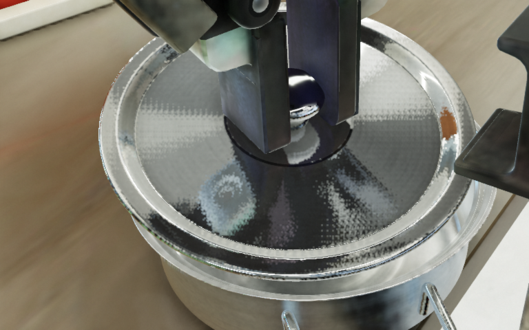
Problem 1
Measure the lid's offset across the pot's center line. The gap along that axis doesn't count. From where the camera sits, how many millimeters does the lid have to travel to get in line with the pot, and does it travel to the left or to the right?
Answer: 5 mm, to the right
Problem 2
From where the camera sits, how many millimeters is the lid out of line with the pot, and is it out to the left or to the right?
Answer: 5 mm, to the left
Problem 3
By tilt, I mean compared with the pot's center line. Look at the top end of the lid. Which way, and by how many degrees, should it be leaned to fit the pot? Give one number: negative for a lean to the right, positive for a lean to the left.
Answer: +6°
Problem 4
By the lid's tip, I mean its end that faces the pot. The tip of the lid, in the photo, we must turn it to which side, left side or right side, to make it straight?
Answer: right
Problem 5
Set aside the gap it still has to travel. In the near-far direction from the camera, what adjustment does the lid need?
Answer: Move it nearer the camera.
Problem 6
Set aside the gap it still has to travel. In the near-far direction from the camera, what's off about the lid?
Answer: It's too far from the camera.
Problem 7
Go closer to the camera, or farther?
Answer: Closer.
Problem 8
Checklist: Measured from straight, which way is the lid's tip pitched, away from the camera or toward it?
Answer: The tip is pitched 10° away from the camera.
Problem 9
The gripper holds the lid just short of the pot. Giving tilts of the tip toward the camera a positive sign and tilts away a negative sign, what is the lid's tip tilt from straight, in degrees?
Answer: -10°
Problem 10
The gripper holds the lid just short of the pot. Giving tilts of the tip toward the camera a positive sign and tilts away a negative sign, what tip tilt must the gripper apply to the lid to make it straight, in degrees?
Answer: +10°
